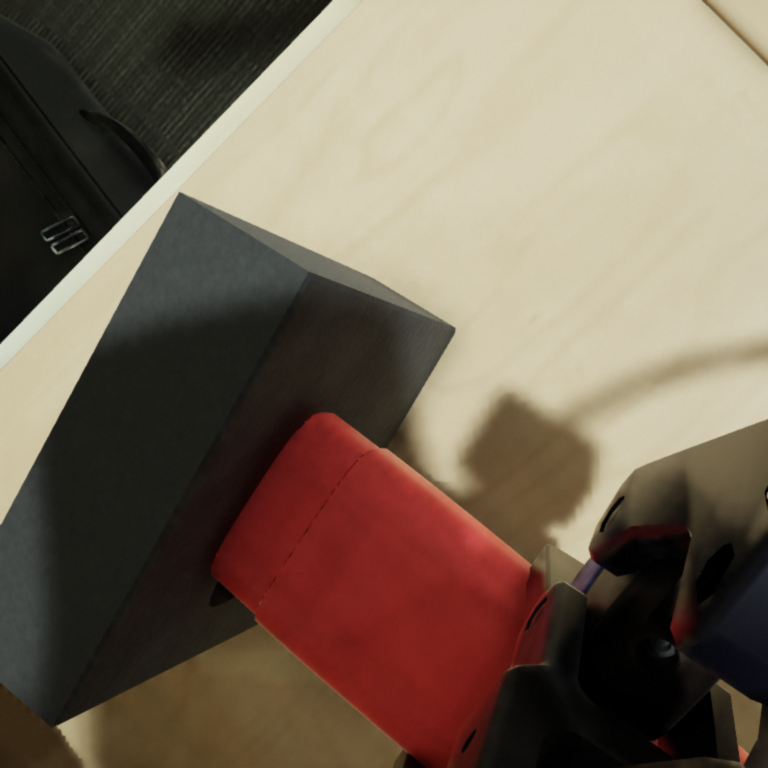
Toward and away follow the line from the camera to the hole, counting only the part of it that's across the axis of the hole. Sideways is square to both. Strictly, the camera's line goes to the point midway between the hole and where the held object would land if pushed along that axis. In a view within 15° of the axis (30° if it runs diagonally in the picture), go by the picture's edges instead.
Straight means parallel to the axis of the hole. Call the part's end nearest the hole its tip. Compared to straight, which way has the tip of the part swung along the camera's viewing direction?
Away from the camera

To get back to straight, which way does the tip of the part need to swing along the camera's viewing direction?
Toward the camera

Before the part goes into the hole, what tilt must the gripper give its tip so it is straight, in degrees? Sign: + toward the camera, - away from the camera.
+2°

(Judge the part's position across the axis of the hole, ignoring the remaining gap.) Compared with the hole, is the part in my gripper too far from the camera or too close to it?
It's too close to the camera.

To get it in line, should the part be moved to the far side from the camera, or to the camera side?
To the far side from the camera, 18 mm.

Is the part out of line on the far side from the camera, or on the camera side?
On the camera side, 18 mm.

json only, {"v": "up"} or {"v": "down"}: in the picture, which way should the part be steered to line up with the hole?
{"v": "down"}

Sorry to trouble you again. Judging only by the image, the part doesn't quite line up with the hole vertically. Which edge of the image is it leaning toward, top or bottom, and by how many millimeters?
Top, 6 mm

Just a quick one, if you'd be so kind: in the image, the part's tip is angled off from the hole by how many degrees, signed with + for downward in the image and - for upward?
-4°
